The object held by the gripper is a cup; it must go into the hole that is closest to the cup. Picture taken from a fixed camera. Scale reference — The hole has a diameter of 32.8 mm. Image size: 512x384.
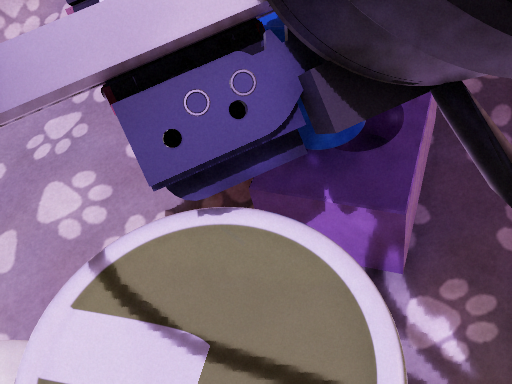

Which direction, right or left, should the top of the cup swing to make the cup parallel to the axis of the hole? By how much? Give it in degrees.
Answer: 5° right

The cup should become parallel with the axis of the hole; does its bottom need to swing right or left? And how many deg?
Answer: 5° left

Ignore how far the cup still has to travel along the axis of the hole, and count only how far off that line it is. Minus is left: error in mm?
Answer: -10.8 mm

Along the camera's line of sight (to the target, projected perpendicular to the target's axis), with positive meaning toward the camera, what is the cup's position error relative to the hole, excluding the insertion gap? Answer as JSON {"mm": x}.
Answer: {"mm": 9.1}

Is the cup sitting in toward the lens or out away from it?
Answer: in

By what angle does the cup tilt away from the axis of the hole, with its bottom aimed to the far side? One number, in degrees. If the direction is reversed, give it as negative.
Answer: -14
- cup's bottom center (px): x=326, y=128
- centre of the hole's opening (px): x=357, y=116
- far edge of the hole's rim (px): x=353, y=85
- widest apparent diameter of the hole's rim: 93 px
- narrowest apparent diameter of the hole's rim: 66 px
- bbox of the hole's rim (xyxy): [311, 85, 404, 151]
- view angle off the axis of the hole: 44°
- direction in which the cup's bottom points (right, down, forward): [0.25, 0.76, 0.60]
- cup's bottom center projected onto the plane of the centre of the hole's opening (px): x=327, y=138
